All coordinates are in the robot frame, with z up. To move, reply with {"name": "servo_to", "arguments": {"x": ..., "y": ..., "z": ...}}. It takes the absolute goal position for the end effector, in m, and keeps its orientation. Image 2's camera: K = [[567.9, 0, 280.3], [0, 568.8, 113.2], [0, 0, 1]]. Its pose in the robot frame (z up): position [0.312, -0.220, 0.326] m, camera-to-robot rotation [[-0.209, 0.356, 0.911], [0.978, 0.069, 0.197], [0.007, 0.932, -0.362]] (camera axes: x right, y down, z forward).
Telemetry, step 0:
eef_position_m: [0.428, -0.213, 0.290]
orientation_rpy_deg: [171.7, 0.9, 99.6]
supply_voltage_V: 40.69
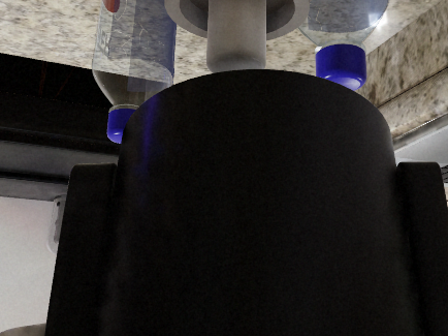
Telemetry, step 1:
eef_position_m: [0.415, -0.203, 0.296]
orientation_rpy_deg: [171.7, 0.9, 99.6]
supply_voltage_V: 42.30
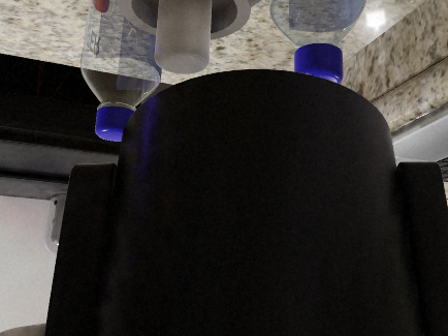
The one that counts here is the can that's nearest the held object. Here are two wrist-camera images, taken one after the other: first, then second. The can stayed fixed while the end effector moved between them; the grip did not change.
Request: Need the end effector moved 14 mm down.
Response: {"name": "servo_to", "arguments": {"x": 0.415, "y": -0.203, "z": 0.282}}
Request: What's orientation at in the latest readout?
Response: [171.7, 0.9, 99.6]
